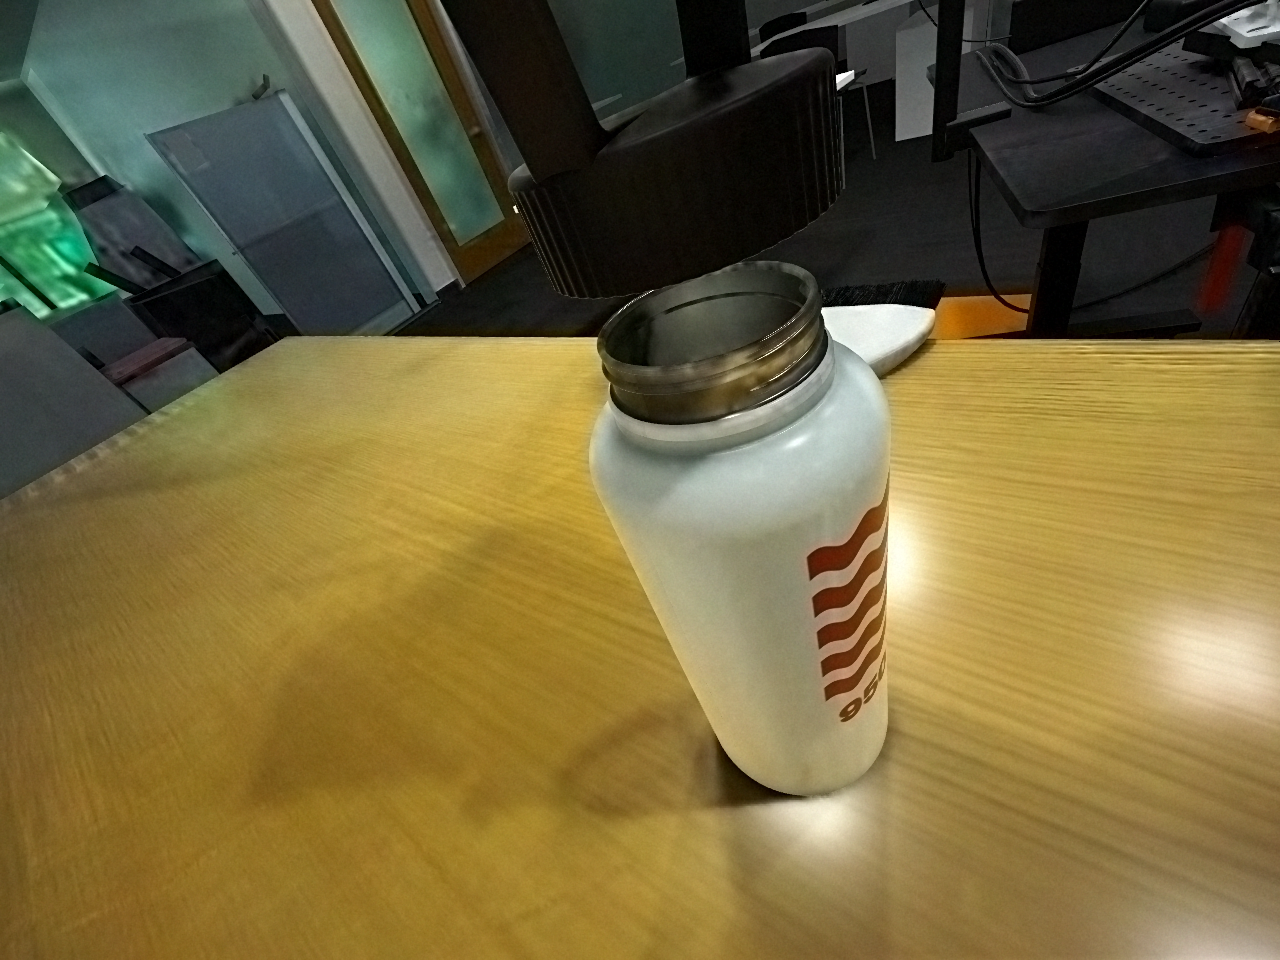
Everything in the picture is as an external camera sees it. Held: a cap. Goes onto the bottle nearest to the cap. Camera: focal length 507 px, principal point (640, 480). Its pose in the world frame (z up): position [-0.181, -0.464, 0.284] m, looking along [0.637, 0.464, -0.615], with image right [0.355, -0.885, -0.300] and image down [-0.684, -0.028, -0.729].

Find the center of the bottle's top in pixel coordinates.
(700, 308)
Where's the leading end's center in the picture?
(686, 230)
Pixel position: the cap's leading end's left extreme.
(552, 277)
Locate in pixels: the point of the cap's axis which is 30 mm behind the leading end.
(646, 73)
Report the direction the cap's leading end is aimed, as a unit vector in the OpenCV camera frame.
[0.32, 0.73, 0.60]
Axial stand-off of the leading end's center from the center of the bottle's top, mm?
20.5 mm
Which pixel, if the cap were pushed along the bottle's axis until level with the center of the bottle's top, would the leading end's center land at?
(705, 312)
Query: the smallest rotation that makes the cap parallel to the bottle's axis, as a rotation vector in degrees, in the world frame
[1, 0, 0]
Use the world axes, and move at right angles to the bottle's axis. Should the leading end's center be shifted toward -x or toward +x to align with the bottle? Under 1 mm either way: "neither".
+x
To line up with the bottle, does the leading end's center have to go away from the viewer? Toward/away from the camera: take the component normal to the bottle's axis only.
Yes
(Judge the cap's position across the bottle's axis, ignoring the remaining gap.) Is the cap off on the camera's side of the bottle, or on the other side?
the camera's side
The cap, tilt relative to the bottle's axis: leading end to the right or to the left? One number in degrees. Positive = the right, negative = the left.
1
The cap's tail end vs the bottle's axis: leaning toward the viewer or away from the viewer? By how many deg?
Away, 1°
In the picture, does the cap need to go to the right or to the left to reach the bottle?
It needs to go to the left.
